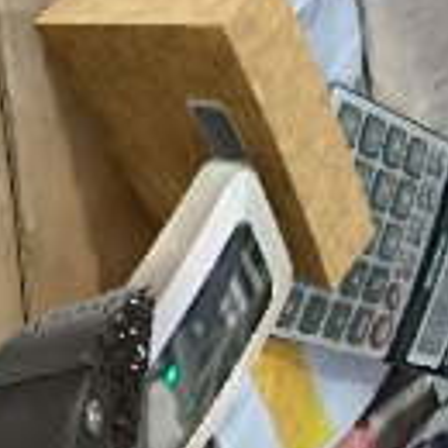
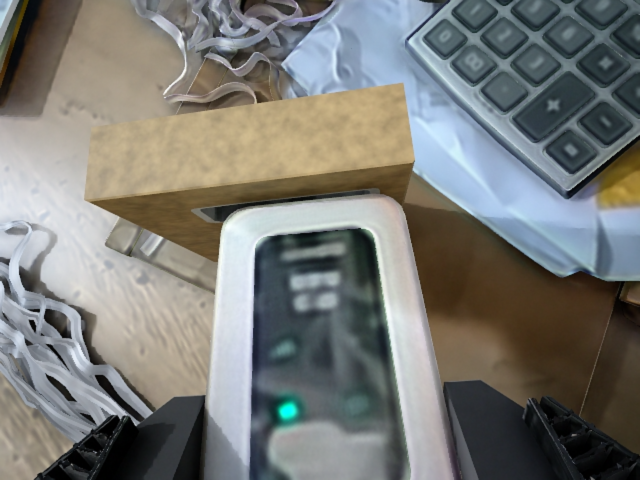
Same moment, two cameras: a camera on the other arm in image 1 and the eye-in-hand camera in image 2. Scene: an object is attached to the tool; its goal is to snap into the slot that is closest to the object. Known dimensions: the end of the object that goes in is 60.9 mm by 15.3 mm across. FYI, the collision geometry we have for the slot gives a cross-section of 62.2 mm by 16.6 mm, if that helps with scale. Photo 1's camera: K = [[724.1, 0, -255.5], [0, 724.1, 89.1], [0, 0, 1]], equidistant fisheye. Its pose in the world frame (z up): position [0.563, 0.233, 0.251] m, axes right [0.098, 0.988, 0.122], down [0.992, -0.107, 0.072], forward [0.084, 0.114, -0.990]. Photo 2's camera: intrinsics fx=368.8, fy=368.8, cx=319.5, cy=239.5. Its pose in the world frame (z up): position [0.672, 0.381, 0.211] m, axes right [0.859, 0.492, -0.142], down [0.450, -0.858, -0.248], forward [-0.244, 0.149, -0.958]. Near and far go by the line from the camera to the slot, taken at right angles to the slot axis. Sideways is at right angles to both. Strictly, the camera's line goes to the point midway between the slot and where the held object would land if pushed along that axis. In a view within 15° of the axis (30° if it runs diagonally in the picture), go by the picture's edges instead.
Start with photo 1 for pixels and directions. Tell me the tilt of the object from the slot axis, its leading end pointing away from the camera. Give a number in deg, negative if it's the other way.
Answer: 9
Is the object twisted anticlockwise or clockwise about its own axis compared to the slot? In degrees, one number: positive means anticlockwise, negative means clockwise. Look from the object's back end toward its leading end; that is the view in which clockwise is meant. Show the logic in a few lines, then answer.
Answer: Across its leading end, its midline runs from (241, 214) to (276, 217)
Matched to the slot, that would run from (241, 214) to (276, 216)
So it's rolled about 2° clockwise
Final answer: -2
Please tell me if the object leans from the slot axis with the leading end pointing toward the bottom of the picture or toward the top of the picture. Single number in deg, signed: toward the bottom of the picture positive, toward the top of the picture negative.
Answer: -10
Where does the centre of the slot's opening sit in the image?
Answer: (242, 181)
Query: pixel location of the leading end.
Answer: (258, 215)
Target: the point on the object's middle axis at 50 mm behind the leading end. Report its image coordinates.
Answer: (185, 343)
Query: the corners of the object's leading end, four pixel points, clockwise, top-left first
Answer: (214, 158), (252, 159), (295, 268), (262, 263)
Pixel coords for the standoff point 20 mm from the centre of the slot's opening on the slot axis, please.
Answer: (205, 225)
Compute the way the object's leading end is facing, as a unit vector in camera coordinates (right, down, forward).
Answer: [0.70, -0.66, 0.27]
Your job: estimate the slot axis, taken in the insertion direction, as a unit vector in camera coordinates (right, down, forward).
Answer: [0.77, -0.64, 0.05]
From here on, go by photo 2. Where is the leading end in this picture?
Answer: (311, 208)
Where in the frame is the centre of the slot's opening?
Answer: (287, 207)
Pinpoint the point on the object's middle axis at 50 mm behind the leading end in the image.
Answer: (320, 355)
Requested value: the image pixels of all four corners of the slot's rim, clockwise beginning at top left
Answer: (197, 208), (371, 188), (371, 205), (216, 222)
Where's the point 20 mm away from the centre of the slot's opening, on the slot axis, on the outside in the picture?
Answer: (289, 259)
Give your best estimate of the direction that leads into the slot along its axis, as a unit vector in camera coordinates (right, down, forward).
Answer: [-0.07, -0.96, 0.26]
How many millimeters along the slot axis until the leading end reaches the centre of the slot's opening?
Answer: 3.9 mm
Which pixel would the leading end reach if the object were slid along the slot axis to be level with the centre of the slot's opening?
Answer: (311, 198)
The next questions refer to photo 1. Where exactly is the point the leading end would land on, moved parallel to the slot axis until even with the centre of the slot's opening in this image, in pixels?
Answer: (265, 207)
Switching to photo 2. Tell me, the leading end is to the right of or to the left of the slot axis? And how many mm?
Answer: Right, 8.8 mm
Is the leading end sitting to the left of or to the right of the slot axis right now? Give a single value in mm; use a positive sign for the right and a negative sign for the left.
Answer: 8.8
